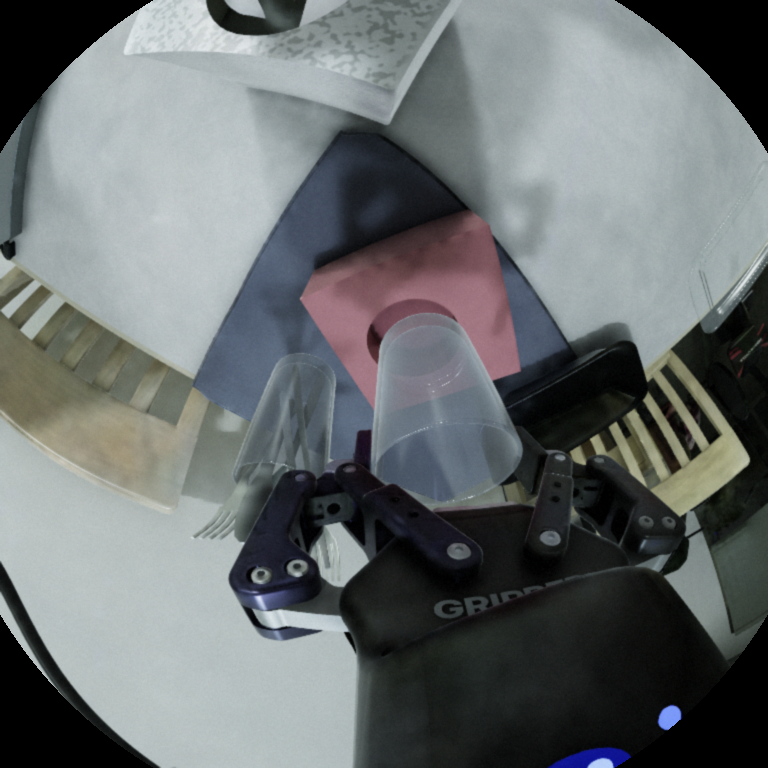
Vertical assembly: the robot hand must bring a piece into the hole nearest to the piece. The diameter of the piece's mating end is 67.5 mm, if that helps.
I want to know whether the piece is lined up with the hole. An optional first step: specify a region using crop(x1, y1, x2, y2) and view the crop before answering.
crop(270, 210, 580, 520)
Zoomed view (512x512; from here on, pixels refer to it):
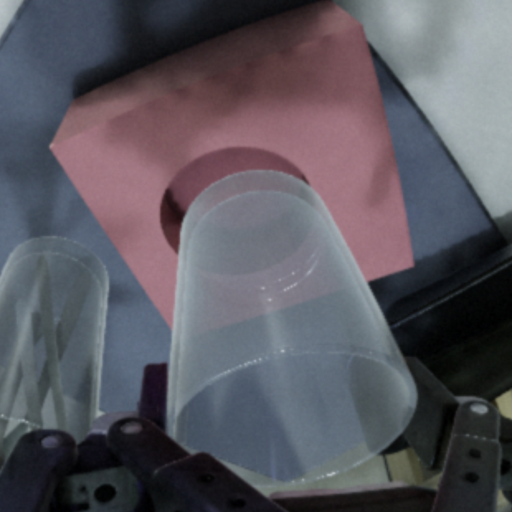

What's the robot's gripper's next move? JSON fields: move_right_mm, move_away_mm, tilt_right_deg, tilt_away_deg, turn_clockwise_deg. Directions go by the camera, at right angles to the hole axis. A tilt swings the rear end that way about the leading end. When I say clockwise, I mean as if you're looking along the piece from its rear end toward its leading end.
{"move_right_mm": -6.2, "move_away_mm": -4.1, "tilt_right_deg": -1, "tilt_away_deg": 0, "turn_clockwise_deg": 0}

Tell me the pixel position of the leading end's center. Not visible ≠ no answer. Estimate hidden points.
(255, 233)

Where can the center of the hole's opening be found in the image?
(238, 216)

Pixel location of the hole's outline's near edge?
(225, 148)

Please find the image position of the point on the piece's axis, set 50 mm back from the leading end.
(272, 316)

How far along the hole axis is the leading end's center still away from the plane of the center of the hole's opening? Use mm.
9 mm

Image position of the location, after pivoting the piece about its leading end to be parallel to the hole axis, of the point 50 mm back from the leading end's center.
(270, 317)
